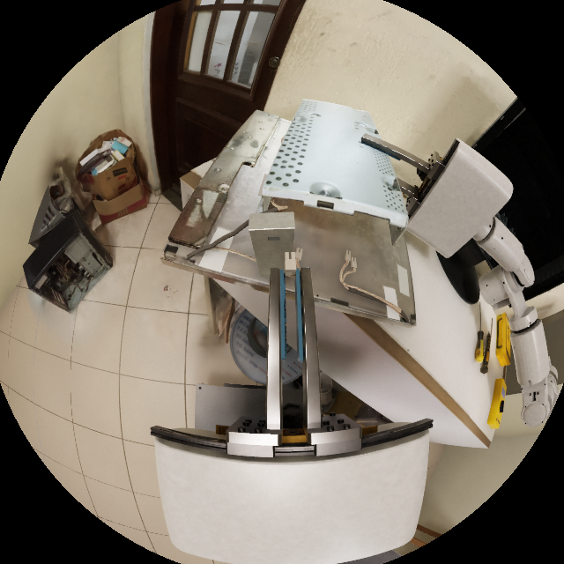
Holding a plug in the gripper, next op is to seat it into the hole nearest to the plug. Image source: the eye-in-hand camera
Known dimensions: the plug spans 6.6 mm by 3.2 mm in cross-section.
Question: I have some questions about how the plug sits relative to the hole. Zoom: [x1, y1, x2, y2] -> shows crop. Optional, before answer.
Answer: [230, 210, 330, 310]
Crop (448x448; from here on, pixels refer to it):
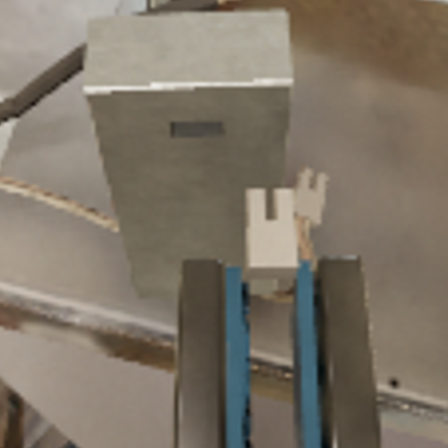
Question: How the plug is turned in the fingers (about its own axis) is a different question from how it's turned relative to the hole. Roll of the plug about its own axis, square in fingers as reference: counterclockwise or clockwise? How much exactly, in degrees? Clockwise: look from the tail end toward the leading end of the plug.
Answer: Hard to tell from this view: probably between 11.0° clockwise and 26.0° counterclockwise. A closer look or another angle would help.
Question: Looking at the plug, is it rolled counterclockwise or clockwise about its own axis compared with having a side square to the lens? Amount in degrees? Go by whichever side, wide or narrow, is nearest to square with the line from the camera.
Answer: Unclear from this view: probably between 18.0° clockwise and 19.0° counterclockwise. A closer look or another angle would help.
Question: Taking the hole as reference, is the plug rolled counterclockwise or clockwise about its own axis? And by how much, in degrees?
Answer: Can't tell exactly from this view: somewhere between 11.0° clockwise and 25.0° counterclockwise. I'd look again from closer, or from another side.
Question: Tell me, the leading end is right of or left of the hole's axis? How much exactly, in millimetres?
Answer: Right, 9.8 mm
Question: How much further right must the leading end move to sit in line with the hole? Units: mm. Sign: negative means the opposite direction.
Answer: -9.8
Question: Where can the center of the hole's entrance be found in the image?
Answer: (196, 129)
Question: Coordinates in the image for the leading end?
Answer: (269, 194)
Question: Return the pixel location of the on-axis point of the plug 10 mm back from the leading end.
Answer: (272, 253)
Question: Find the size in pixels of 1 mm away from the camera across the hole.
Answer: 3.9
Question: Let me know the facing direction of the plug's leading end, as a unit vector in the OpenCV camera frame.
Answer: [-0.02, -0.87, 0.49]
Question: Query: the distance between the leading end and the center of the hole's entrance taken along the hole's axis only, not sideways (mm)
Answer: 10.4 mm
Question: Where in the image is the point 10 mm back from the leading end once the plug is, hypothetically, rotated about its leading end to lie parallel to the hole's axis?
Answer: (273, 258)
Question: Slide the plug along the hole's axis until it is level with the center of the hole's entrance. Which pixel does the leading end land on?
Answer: (265, 133)
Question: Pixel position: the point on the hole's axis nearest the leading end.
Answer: (198, 191)
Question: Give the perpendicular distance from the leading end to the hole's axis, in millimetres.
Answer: 10.0 mm
